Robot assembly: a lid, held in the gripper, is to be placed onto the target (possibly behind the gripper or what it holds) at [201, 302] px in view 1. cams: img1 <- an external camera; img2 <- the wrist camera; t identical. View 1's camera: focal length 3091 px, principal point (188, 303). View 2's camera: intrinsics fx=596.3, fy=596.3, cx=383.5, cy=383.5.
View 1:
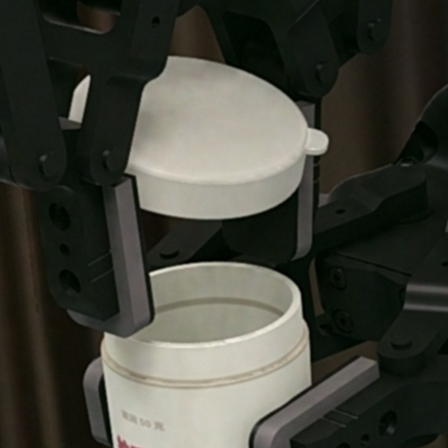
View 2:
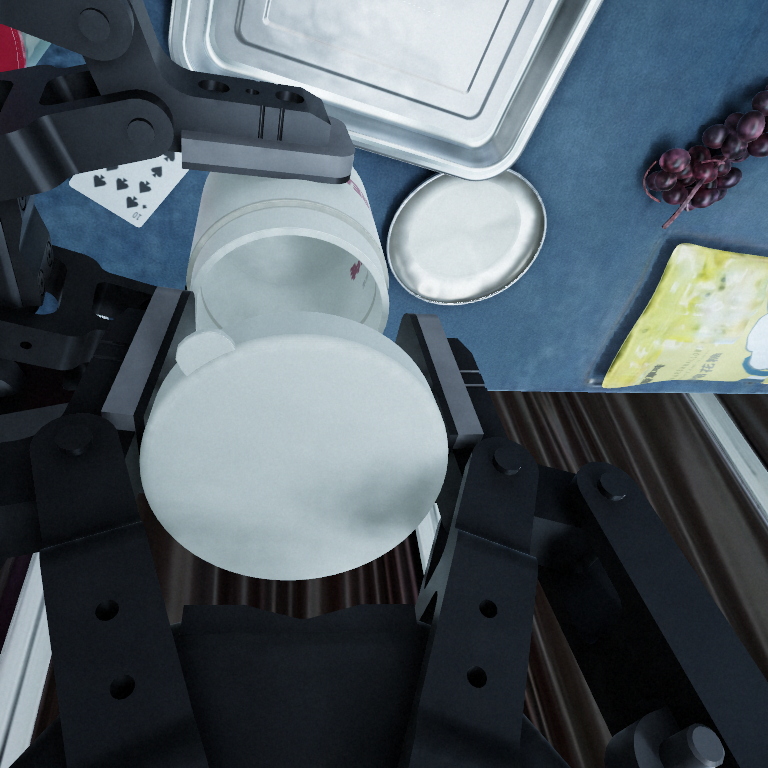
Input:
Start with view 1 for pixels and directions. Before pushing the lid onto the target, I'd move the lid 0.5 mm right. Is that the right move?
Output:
No. Tilt the lid's back end 13 degrees left and 10 degrees away from the camera, pivoting on its leading end. Then make that move, and slide it straight on.
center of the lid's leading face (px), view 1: (184, 155)
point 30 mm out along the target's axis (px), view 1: (189, 180)
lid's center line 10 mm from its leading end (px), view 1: (190, 116)
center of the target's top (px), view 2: (291, 315)
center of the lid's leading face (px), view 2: (298, 440)
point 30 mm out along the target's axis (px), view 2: (296, 415)
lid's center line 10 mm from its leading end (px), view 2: (300, 474)
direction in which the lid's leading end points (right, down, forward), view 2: [-0.15, -0.50, 0.85]
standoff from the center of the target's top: 36.0 mm
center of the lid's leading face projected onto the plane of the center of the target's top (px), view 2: (292, 317)
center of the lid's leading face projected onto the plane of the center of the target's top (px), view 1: (198, 302)

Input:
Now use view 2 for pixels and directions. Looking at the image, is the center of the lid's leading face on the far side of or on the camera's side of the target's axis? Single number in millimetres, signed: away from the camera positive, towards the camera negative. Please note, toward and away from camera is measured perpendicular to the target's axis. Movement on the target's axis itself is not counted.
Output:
0.5
